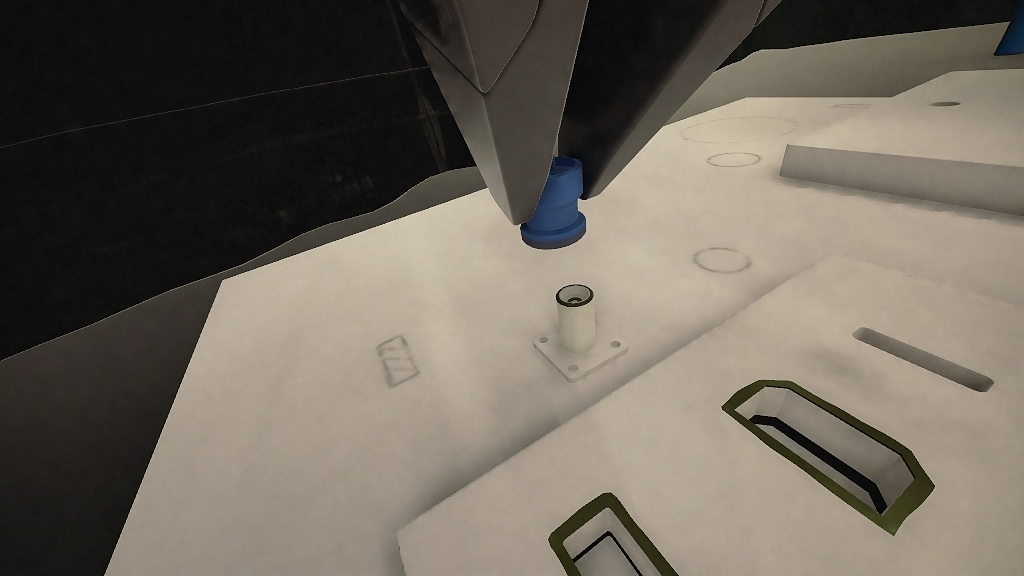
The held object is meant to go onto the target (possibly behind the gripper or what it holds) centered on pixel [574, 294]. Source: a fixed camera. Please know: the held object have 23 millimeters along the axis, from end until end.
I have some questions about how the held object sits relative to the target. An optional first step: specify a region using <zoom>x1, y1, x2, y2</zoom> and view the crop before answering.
<zoom>460, 150, 670, 360</zoom>
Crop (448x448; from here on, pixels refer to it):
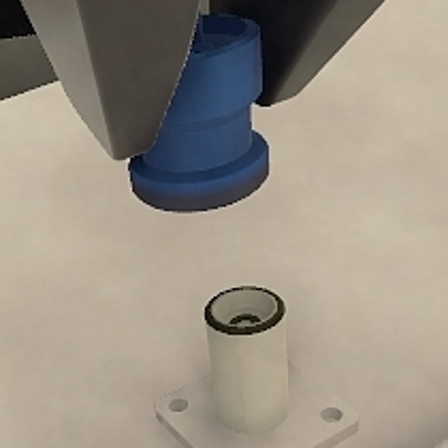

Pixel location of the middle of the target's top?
(243, 307)

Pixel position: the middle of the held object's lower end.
(200, 181)

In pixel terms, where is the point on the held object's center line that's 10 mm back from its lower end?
(190, 90)

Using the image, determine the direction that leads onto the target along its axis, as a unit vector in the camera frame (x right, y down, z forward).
[0.17, 0.81, 0.56]

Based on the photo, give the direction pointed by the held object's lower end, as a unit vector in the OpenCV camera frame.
[0.16, 0.81, 0.57]

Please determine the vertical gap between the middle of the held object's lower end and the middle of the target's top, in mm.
12 mm

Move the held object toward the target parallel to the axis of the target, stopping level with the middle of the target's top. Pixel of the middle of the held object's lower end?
(211, 276)

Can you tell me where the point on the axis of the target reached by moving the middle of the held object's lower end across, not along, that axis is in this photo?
(234, 207)

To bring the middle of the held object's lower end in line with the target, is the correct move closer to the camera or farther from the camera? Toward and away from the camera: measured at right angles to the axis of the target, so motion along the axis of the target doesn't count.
closer

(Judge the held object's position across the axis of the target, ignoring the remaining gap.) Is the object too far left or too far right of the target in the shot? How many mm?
Left, 3 mm

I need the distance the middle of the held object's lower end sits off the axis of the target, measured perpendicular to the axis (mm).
7 mm
